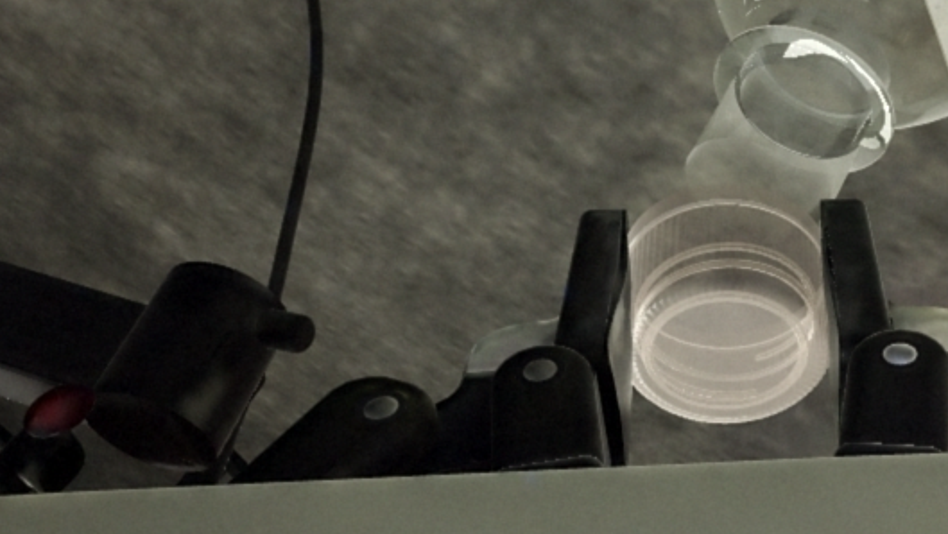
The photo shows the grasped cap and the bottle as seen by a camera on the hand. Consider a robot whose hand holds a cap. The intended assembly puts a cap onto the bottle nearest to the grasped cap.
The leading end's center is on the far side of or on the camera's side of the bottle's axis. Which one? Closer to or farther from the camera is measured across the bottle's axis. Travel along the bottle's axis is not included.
far side
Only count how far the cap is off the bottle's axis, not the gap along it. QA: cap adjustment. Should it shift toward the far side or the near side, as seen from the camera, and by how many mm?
Near side, 3.1 mm
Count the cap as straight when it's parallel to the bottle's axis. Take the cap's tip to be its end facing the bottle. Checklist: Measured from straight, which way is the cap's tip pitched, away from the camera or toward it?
The tip is pitched 17° away from the camera.
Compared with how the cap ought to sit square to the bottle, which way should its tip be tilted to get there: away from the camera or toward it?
Toward it
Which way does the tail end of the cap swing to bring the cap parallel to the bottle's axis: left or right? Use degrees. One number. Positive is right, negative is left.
-19
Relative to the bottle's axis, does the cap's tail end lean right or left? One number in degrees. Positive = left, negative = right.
-19
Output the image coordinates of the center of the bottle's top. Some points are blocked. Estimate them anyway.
[798, 111]
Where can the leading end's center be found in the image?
[725, 261]
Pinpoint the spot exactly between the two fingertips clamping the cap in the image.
[725, 252]
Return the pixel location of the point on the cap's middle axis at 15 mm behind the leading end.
[725, 334]
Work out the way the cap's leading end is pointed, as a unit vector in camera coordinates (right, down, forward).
[-0.04, -0.63, 0.77]
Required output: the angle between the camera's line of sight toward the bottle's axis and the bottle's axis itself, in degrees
50°
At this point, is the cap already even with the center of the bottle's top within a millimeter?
no
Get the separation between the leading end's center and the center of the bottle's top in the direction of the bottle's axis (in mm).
30.4 mm
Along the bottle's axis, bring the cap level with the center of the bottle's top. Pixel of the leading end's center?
[798, 125]
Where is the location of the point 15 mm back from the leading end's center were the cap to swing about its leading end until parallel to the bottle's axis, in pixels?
[684, 338]
